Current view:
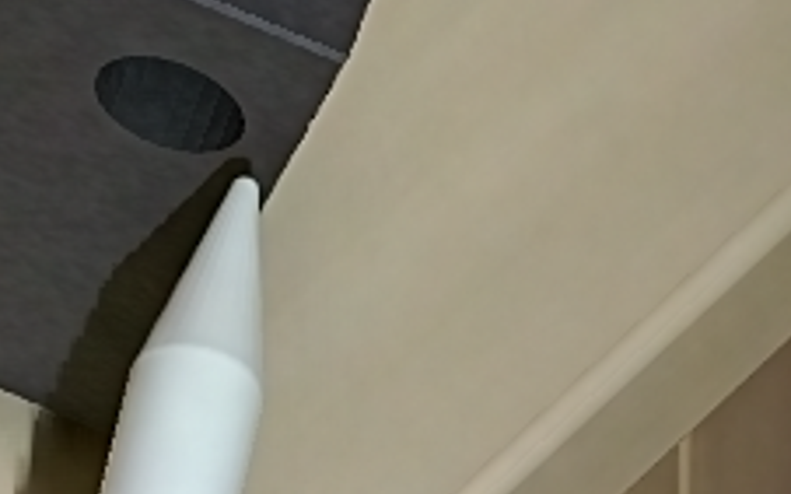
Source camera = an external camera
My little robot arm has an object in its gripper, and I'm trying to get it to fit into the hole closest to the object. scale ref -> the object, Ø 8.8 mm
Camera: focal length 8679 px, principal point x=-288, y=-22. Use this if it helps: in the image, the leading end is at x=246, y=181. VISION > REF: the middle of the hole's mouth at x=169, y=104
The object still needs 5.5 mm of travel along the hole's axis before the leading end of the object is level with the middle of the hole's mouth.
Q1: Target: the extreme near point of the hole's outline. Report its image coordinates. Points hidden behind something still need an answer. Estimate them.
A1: x=184, y=64

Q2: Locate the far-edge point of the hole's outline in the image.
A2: x=154, y=144

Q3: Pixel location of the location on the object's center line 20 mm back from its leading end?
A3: x=187, y=423

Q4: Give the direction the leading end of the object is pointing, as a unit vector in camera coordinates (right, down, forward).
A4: [0.23, -0.77, 0.59]

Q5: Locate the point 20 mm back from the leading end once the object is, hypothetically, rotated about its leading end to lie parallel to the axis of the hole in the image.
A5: x=155, y=424

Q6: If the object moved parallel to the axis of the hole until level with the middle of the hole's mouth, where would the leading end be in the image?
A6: x=271, y=115

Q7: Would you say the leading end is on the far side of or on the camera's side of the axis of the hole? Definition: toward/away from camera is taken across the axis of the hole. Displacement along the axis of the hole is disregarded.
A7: Camera's side

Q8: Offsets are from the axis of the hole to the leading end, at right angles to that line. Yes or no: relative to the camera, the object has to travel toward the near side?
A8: No

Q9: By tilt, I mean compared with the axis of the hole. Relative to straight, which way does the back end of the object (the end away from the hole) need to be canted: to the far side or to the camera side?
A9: Far side

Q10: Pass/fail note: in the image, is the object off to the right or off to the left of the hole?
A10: Off to the right

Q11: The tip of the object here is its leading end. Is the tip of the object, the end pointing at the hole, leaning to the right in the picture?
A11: No

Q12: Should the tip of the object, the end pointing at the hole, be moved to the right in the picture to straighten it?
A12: Yes

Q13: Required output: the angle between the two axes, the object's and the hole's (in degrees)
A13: 7 degrees
